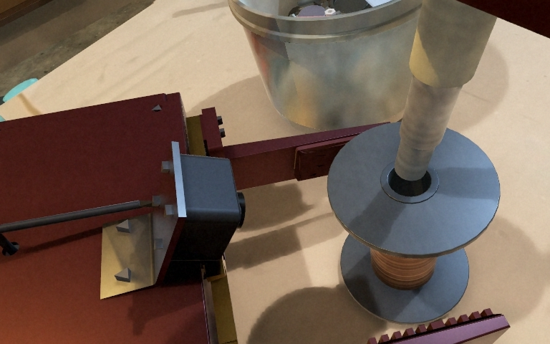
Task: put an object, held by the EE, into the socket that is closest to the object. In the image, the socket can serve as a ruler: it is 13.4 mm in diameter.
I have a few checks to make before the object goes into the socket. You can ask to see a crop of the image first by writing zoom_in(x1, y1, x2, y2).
zoom_in(350, 100, 480, 230)
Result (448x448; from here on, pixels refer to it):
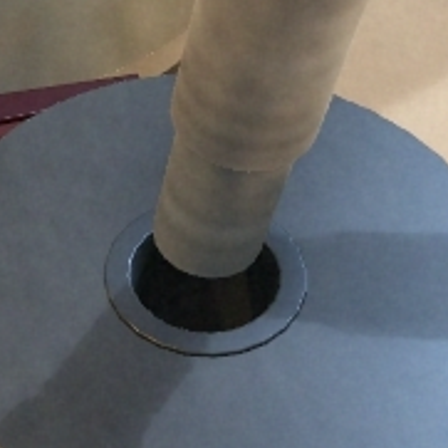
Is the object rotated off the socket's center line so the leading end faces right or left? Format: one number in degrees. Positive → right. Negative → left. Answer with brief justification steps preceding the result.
Leading end at [205, 238]
30 mm back along its center line: [271, 25]
If it were straight, that would be at [224, 4]
The difference has a component of 48.6 px right
At about 13.6 px/mm, that's 48.6 / 13.6 = 3.6 mm
Its top leans asin(3.6 / 30) = 7° that way, so its leading end points left
So: -7
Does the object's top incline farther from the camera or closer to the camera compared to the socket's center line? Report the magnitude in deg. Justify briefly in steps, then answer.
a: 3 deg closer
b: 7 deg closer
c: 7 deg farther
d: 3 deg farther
If it were straight, the object would be seen about 38° from end-on
It's seen about 35° from end-on
Its top leans 38 - 35 = 3° closer to the camera, so its leading end points farther from the camera
So: a
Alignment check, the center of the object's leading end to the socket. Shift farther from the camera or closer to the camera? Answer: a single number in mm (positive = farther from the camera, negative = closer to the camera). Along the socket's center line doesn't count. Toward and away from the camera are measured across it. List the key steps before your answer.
Leading end at [205, 238], socket at [203, 273]
Gap along the axis ≈ 5.6 mm
Pushed straight in, it lands at [202, 273]
Its miss has a component of 0.6 px closer to the camera
Scale that way ≈ 8.27 px/mm
Offset = 0.6 / 8.27 = 0.1 mm
So: +0.1
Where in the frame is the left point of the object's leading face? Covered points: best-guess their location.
[151, 231]
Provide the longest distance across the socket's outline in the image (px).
147 px
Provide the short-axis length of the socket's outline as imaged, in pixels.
113 px
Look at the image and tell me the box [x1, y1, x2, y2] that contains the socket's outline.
[131, 218, 278, 331]
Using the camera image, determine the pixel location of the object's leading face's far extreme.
[209, 195]
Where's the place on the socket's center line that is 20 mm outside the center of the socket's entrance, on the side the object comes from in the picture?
[215, 136]
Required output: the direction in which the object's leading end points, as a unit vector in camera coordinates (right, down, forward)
[0.10, 0.54, 0.83]
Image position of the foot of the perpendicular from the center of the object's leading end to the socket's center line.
[206, 238]
